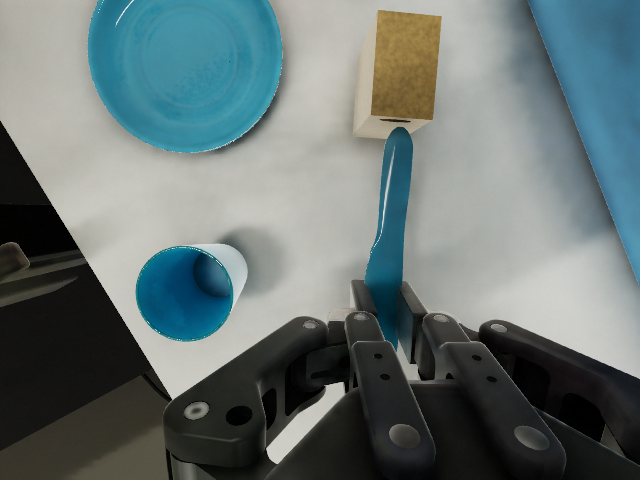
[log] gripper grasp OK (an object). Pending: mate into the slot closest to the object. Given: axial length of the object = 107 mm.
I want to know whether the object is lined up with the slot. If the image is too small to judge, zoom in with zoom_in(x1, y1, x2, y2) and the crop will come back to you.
zoom_in(310, 70, 470, 230)
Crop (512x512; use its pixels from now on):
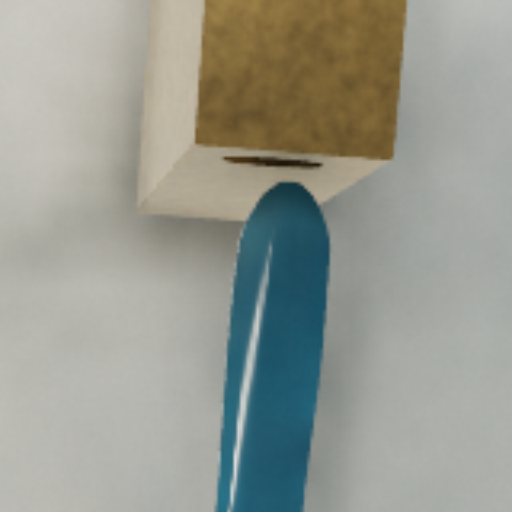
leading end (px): x=289, y=183
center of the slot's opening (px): x=272, y=162
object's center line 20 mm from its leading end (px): x=277, y=331
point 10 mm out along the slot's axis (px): x=266, y=237
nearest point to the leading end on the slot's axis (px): x=271, y=180
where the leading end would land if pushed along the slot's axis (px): x=291, y=165
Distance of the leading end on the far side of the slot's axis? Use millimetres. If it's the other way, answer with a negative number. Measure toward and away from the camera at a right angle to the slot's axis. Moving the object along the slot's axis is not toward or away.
1.8
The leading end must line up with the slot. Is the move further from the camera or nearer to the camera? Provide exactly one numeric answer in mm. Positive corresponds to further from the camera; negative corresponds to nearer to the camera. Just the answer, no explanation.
-1.8
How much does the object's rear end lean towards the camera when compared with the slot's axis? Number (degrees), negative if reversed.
0
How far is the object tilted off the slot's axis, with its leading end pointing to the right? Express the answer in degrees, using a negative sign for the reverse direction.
0
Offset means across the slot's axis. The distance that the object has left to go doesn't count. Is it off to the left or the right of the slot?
right
